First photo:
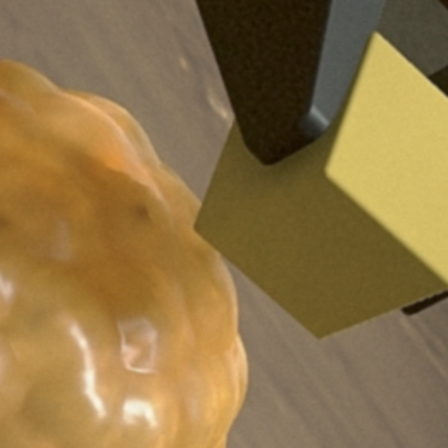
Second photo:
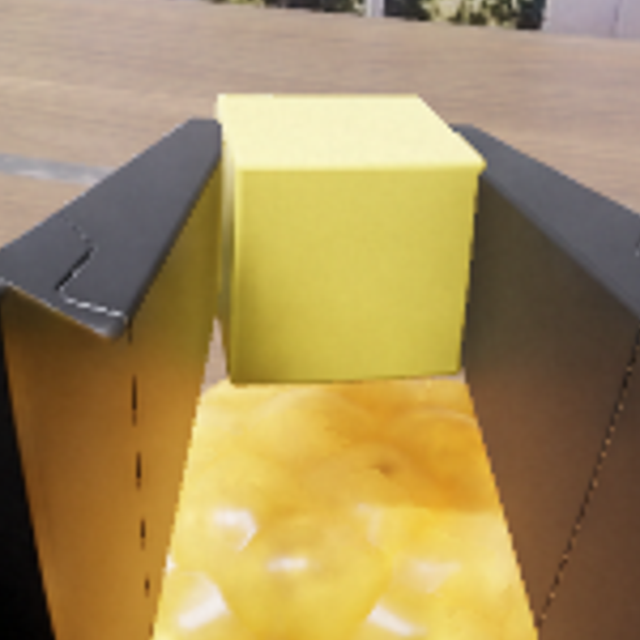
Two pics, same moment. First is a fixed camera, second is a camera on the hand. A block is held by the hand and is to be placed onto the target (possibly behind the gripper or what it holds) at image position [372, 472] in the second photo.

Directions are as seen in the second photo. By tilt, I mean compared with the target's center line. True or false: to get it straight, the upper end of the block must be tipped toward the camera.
True

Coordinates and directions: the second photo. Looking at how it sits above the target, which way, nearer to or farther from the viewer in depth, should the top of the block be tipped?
Toward the viewer

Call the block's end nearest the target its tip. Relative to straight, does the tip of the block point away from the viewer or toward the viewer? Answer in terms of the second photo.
toward

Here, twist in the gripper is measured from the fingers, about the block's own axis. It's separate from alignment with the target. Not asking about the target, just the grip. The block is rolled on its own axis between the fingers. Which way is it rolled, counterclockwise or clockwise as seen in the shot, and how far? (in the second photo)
Counterclockwise, 6°

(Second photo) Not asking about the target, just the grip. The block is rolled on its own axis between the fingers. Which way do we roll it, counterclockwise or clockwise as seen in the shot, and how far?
Clockwise, 6°

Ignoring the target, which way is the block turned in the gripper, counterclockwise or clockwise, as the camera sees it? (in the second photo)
It's turned counterclockwise in the gripper.

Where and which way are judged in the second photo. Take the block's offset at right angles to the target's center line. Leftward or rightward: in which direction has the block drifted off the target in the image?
Leftward

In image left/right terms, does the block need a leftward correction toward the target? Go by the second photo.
No

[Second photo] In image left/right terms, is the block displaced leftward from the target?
Yes

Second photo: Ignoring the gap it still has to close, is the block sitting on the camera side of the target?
No

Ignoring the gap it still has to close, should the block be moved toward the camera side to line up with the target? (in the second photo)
Yes
